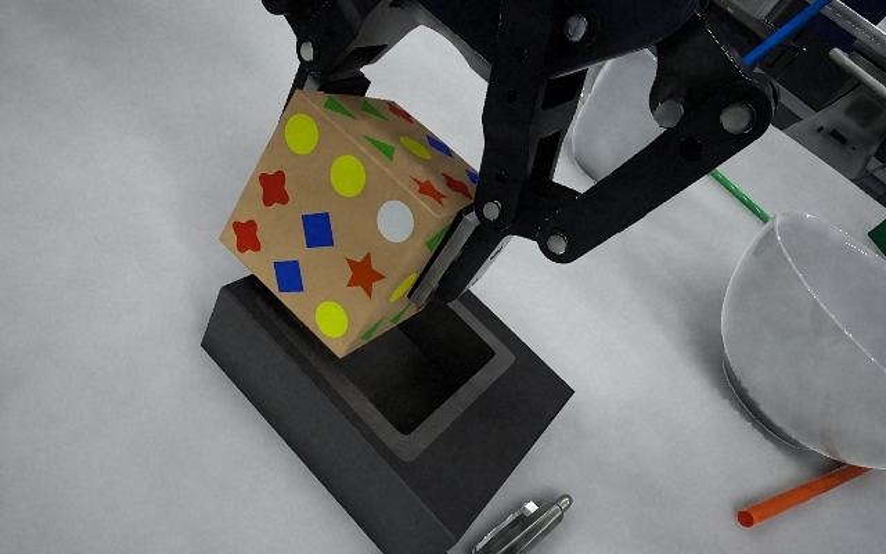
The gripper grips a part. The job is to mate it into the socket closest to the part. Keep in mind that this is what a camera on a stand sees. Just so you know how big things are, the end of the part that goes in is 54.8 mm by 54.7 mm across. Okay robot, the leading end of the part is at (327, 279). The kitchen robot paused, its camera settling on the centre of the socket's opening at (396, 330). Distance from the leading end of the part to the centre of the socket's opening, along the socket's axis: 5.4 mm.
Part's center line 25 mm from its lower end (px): (364, 223)
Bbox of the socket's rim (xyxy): [278, 248, 497, 438]
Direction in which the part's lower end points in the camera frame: [-0.56, 0.71, 0.43]
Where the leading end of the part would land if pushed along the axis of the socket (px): (322, 289)
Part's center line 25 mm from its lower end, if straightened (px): (354, 227)
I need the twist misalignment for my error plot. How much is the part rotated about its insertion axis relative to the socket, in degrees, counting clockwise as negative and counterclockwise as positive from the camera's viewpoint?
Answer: 2°
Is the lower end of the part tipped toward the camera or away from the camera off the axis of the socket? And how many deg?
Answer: Toward, 12°
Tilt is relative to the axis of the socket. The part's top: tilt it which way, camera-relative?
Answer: Toward the camera.
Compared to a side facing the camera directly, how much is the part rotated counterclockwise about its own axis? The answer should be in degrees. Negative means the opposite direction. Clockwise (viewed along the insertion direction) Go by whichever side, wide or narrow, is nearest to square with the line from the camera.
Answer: -21
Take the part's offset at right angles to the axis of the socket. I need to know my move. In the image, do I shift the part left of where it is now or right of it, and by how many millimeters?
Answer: Right of it, 29.2 mm
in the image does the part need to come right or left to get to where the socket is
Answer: right
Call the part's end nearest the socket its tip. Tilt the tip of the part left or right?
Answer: Right
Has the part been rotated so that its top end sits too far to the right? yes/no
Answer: yes
